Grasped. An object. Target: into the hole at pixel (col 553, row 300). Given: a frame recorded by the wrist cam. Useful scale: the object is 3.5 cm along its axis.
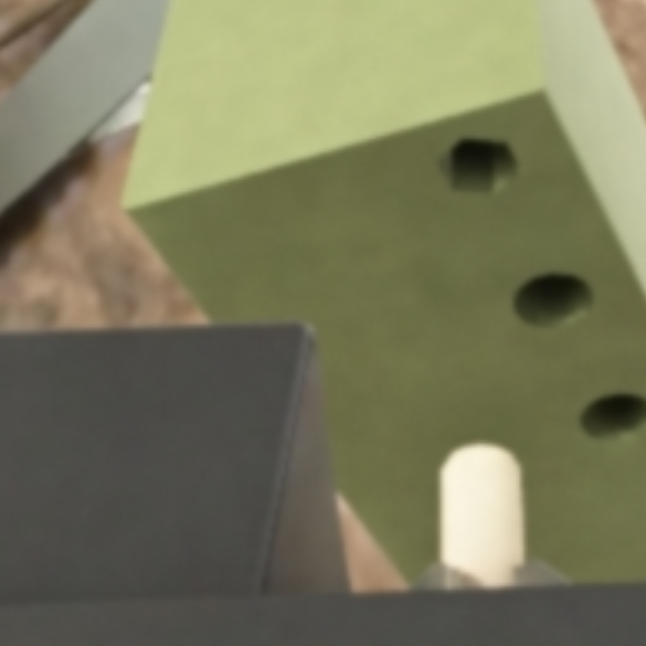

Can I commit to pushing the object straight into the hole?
No. Tilt the object's rear end 13 deg to the near side, pivoting on its leading end. Move the object 8.9 mm right and 4.9 mm to the near side. Then push it straight in.
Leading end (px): (480, 454)
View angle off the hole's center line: 53 deg
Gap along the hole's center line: 15.1 mm
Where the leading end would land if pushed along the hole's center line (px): (477, 331)
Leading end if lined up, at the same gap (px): (563, 424)
